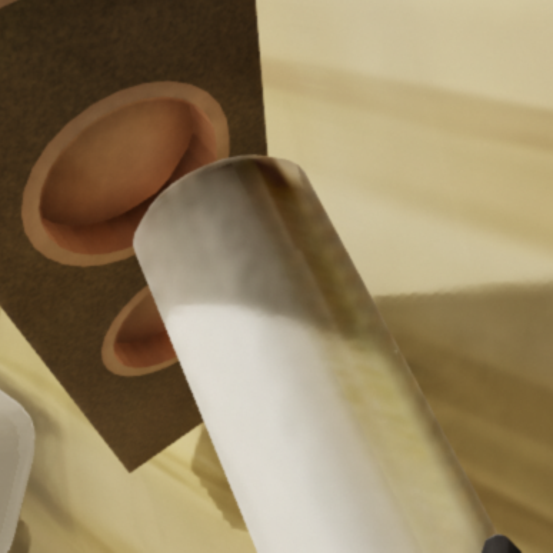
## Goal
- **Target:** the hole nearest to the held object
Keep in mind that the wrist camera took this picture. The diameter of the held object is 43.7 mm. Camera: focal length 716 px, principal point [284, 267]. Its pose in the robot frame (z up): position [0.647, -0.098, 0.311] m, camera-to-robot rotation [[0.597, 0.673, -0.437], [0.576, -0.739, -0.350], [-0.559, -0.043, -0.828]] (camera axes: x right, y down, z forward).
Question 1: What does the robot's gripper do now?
Swing the held object's tail end 14° right and 5° to the near side, pivoting on its leading end. Move the held object 12 mm left and 4 mm to the near side. Then slide it straight in.
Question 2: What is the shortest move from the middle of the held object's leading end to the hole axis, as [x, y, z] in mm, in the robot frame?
[0.0, -8.7, 8.7]
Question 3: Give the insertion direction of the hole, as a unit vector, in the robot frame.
[-1.00, 0.00, 0.00]
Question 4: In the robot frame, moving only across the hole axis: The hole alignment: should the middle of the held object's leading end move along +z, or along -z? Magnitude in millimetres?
+z, 9 mm
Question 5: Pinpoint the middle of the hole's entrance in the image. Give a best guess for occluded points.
[134, 181]
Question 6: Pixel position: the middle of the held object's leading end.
[216, 203]
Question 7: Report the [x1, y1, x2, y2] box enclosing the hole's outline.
[39, 97, 216, 254]
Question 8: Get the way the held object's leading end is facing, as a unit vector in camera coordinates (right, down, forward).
[-0.41, -0.84, 0.35]
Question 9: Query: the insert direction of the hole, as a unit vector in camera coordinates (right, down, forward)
[-0.60, -0.67, 0.44]
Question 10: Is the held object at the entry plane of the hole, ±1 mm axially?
no
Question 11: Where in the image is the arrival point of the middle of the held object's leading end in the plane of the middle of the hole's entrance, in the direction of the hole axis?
[177, 158]
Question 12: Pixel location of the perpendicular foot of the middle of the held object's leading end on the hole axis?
[172, 227]
